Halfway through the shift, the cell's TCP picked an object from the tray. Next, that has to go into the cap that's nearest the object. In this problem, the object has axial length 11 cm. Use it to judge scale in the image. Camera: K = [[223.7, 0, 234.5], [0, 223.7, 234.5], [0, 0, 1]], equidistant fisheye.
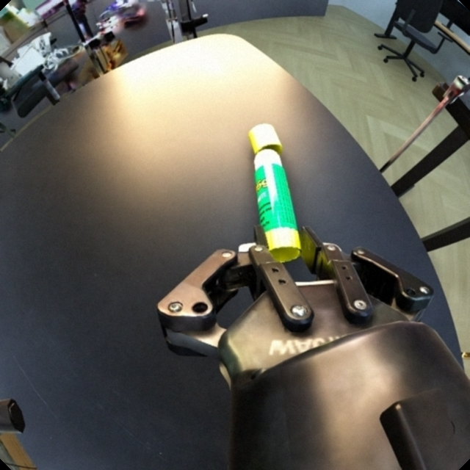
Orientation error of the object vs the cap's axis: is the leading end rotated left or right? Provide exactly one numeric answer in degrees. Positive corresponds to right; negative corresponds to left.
6
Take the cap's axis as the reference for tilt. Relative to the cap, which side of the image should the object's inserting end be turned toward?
Left
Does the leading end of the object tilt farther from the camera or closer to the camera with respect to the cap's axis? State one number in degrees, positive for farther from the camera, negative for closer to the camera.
17
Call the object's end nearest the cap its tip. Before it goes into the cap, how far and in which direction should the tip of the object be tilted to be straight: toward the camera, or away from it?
17° toward the camera
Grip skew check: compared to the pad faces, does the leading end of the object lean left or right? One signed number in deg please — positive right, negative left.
-2
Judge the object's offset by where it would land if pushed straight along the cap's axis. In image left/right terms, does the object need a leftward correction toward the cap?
No
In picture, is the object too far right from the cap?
No
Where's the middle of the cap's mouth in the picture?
(269, 152)
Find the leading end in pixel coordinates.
(266, 157)
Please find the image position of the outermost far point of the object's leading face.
(269, 165)
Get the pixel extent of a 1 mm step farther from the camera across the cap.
0.5
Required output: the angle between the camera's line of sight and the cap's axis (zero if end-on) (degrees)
57°
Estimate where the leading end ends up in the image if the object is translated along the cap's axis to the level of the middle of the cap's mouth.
(265, 153)
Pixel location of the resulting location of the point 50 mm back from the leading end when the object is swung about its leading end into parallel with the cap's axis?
(281, 200)
